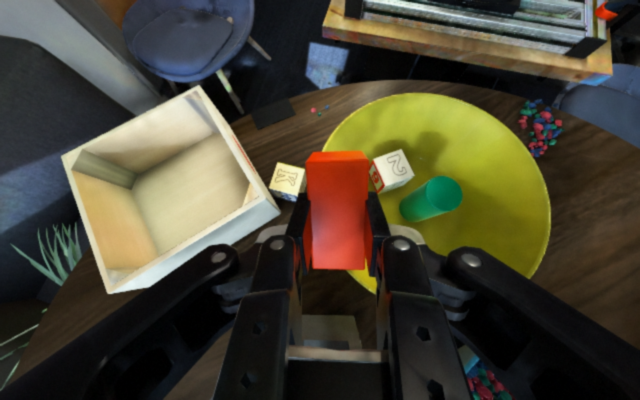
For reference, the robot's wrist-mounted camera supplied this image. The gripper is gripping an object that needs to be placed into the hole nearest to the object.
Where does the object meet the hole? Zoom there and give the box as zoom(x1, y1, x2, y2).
zoom(190, 70, 510, 390)
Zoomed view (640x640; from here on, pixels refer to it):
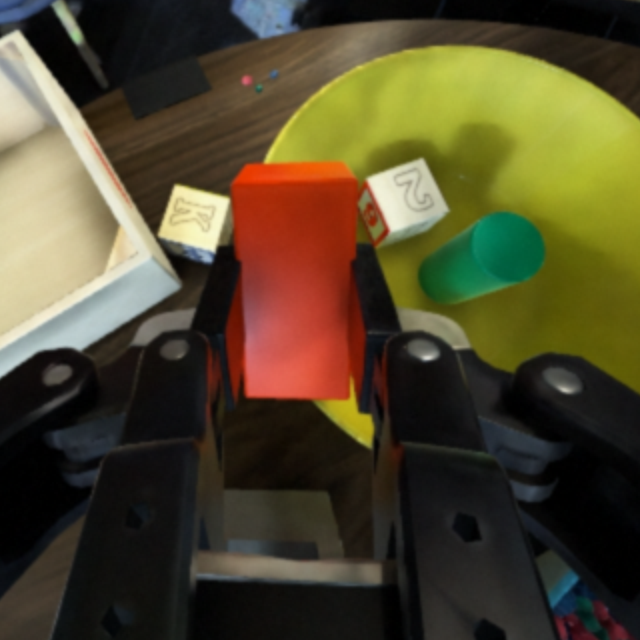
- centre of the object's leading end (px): (296, 368)
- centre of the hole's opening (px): (270, 572)
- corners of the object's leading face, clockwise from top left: (254, 342), (340, 343), (350, 402), (244, 400)
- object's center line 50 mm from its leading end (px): (294, 207)
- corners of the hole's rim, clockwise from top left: (225, 539), (316, 541), (329, 614), (213, 611)
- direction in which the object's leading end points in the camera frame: [0.04, 0.93, 0.35]
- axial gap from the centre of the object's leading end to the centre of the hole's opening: 60.1 mm
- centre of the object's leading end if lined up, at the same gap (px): (271, 368)
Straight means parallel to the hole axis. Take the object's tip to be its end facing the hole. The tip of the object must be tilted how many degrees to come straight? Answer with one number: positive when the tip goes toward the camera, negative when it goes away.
+23.4°
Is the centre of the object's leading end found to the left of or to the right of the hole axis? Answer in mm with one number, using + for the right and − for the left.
7.6
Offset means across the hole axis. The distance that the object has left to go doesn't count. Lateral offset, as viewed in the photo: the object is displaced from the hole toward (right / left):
Right
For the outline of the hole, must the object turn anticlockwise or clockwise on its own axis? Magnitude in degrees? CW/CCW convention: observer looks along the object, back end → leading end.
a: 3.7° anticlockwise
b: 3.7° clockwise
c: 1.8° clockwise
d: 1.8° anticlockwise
a
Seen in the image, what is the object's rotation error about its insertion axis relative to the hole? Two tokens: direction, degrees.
clockwise 3.7
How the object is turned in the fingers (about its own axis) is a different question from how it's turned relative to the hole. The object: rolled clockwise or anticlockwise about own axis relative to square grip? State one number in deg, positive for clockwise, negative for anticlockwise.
0.8
